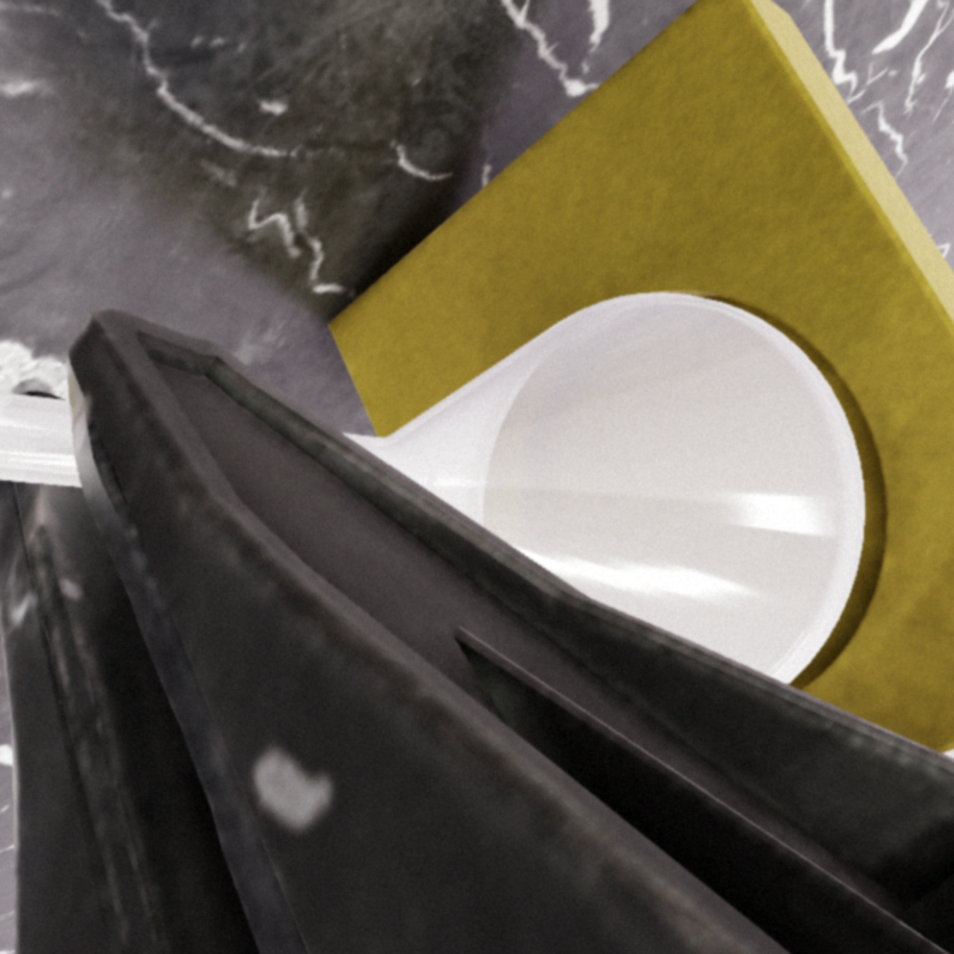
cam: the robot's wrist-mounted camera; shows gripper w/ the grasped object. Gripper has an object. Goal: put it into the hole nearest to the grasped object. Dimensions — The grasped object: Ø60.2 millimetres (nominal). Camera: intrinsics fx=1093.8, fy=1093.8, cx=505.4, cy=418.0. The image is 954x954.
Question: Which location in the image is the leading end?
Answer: (650, 507)
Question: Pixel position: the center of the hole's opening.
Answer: (669, 505)
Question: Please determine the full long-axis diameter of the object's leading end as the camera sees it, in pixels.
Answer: 433
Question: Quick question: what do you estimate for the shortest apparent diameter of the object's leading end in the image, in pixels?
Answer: 385
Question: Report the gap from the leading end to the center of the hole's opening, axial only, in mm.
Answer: 4
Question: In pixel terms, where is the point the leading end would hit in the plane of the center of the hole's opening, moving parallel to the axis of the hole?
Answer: (664, 505)
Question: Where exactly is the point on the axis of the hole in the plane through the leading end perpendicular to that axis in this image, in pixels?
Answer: (655, 507)
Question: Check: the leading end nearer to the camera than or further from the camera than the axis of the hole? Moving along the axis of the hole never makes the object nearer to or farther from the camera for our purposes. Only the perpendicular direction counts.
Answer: further
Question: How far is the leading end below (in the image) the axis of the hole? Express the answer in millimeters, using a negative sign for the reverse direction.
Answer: 0
